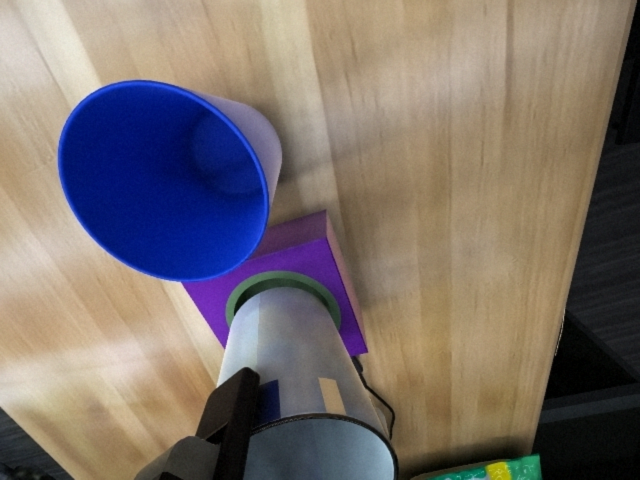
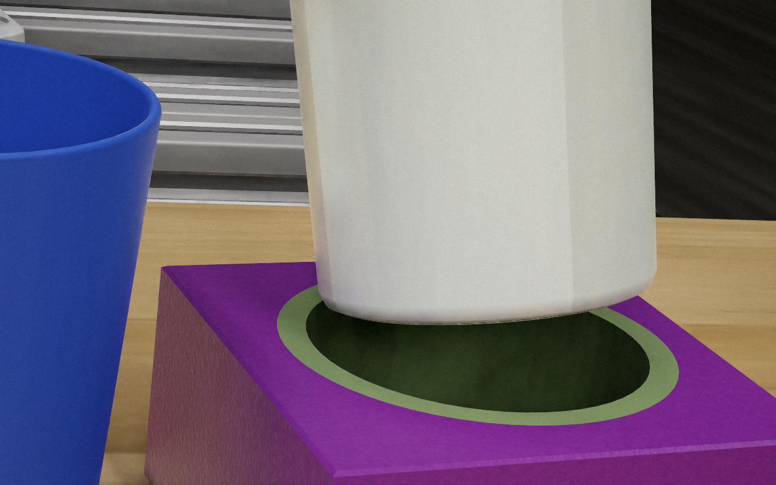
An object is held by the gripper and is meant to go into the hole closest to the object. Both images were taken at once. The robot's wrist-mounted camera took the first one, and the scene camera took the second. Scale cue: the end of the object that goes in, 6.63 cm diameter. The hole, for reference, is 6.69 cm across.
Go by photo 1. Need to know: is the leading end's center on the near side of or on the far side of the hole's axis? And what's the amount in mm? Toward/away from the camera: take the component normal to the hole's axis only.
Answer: 1 mm to the far side
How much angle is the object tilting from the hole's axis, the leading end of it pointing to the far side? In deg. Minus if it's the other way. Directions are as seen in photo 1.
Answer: 11.7
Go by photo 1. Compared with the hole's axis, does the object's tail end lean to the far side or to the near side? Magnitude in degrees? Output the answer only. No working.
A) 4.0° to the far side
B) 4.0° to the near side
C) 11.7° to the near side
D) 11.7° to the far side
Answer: C
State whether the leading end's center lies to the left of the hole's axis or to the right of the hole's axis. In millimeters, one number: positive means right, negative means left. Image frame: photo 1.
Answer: 1
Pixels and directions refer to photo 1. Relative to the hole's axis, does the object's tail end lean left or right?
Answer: right
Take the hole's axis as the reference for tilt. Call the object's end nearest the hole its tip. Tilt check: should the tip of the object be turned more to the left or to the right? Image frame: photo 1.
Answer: right
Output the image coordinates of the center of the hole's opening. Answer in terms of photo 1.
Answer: [283, 319]
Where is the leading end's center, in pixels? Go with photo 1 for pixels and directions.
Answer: [282, 330]
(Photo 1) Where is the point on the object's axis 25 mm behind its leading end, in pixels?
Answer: [285, 355]
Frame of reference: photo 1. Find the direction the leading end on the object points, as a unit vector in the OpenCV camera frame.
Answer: [-0.18, -0.28, 0.94]
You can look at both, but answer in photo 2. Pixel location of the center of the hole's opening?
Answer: [477, 341]
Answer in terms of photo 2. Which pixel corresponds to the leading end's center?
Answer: [487, 297]
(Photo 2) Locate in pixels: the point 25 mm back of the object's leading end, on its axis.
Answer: [480, 168]
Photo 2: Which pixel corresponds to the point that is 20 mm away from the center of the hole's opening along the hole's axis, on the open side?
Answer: [491, 244]
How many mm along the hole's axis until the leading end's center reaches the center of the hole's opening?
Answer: 9 mm
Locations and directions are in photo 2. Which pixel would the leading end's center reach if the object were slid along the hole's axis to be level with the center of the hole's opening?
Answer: [481, 341]
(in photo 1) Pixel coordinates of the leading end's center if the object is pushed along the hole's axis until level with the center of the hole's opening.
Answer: [284, 320]
